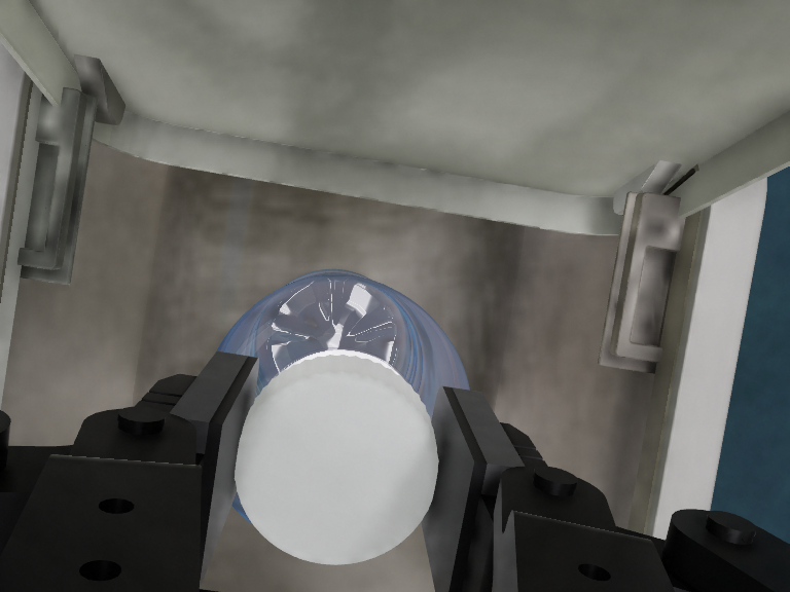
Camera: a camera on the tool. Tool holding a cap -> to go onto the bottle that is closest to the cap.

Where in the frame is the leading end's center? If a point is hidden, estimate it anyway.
(338, 447)

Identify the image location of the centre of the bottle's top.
(338, 435)

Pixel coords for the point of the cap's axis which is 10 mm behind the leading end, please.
(337, 471)

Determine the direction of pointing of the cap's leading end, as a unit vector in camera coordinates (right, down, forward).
[-0.05, -0.18, 0.98]

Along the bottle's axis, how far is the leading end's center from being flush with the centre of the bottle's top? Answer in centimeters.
Hard to tell from nearly end-on: about 0.00 to 1.50 cm. A side view would help.

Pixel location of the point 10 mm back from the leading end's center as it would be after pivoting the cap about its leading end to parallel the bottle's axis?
(339, 463)

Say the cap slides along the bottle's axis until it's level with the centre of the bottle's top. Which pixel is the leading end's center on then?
(337, 436)

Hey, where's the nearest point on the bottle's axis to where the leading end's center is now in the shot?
(339, 446)

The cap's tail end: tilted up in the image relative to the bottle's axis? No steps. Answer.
no

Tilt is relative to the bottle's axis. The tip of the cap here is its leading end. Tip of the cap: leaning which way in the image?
Right
